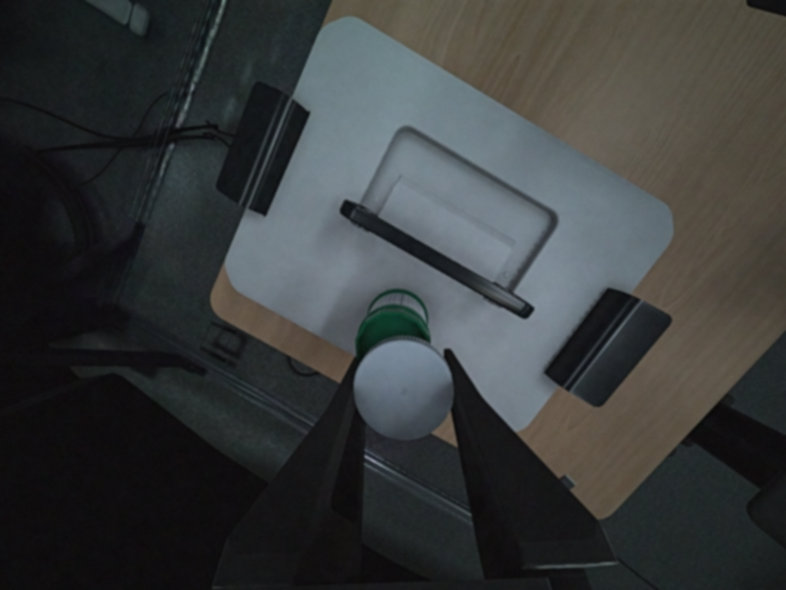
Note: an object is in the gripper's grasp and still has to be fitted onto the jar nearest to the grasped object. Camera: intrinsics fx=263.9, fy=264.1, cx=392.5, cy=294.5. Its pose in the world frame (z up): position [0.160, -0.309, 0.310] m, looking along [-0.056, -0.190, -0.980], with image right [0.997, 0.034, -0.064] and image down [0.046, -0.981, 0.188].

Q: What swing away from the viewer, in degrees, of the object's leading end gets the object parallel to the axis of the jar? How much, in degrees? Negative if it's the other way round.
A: -10

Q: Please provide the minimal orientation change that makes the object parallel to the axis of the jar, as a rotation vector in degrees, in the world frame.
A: [10, 1, 0]

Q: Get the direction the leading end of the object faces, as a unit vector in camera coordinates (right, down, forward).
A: [0.08, -0.01, 1.00]

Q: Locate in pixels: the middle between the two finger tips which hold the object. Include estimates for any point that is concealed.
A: (403, 359)

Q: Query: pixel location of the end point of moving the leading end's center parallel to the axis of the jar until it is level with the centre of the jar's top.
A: (404, 373)

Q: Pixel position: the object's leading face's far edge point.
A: (398, 429)

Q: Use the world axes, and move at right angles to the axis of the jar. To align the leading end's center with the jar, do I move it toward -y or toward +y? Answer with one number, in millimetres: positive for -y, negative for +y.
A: -12.0

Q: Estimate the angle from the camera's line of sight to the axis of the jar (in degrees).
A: 23°

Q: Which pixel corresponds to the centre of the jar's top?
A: (392, 348)

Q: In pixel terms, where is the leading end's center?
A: (403, 382)

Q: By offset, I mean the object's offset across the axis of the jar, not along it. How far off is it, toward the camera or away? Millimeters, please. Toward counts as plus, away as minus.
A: -11.6 mm

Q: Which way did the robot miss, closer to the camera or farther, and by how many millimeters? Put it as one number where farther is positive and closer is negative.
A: +11.6 mm

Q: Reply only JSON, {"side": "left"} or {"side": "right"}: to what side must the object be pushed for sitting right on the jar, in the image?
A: {"side": "left"}

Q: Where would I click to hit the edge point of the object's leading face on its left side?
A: (357, 376)

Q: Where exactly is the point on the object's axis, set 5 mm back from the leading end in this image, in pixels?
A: (403, 386)

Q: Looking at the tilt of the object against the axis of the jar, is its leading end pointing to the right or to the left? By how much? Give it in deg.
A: Right, 2°

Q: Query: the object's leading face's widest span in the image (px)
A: 95 px

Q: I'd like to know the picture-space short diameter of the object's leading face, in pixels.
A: 92 px
